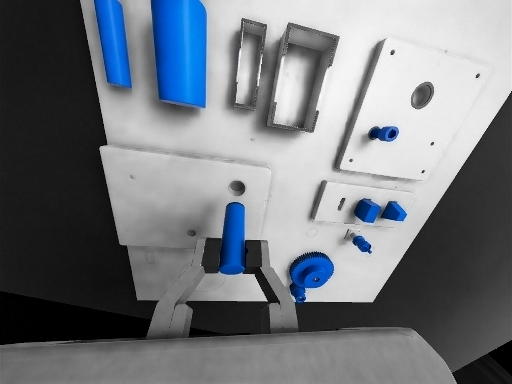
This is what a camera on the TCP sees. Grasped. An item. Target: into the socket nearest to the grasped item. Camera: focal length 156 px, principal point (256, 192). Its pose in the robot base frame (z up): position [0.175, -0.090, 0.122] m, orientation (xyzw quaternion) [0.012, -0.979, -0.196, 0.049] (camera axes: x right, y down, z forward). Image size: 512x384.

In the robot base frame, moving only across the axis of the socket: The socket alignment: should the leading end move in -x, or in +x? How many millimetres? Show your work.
Move right ≈ 0.2 mm, along [-1.00, 0.06, 0.00]
Move away from the camera ≈ -4.8 mm, along [0.06, 1.00, 0.00]
x: 0.2 × -1.0 + -4.8 × 0.06 = -0.5 mm
Final answer: 0.5 mm -x
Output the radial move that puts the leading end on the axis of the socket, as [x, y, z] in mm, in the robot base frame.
[-0.5, -4.8, 0.0]
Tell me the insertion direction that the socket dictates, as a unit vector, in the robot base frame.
[0.00, 0.00, -1.00]
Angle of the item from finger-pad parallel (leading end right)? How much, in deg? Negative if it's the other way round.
0
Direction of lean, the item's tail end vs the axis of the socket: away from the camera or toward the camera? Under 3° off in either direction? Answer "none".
away
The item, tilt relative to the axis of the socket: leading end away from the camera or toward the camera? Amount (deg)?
21° toward
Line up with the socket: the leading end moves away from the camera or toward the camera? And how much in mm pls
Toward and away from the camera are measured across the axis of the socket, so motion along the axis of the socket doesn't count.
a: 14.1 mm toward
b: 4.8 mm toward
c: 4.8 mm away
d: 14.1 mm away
b
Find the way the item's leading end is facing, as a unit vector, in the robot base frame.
[-0.02, -0.36, -0.93]
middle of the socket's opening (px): (236, 188)
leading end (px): (235, 208)
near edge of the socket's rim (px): (237, 180)
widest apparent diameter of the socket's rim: 17 px
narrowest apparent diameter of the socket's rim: 15 px
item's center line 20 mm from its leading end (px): (234, 228)
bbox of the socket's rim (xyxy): [228, 180, 245, 196]
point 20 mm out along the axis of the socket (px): (236, 196)
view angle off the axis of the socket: 22°
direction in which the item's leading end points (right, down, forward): [-0.05, -0.69, 0.72]
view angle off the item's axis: 50°
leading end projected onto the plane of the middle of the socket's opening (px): (236, 193)
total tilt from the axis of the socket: 21°
